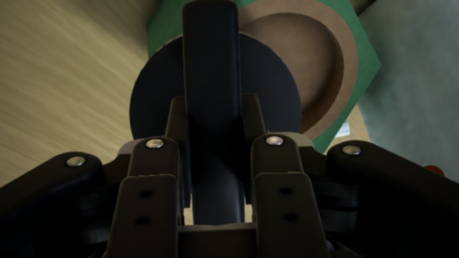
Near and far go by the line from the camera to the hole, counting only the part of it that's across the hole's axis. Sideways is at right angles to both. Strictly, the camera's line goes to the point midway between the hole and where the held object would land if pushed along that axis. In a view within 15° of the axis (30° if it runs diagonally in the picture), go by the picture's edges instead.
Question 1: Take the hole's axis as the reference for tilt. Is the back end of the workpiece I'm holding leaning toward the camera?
Yes.
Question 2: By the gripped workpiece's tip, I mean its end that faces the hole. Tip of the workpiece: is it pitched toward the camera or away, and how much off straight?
Away, 21°
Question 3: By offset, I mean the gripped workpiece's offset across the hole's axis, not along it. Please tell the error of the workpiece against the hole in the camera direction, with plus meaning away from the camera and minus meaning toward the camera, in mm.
-16 mm
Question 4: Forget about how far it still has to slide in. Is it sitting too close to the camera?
Yes
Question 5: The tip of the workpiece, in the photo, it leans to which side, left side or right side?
right
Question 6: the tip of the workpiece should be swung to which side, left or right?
left
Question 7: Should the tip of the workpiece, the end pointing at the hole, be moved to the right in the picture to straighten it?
No
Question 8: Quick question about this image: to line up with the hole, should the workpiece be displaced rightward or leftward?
It should be displaced rightward.
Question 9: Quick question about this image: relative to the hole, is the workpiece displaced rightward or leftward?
It's displaced leftward.
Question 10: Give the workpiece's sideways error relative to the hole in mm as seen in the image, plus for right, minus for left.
-28 mm
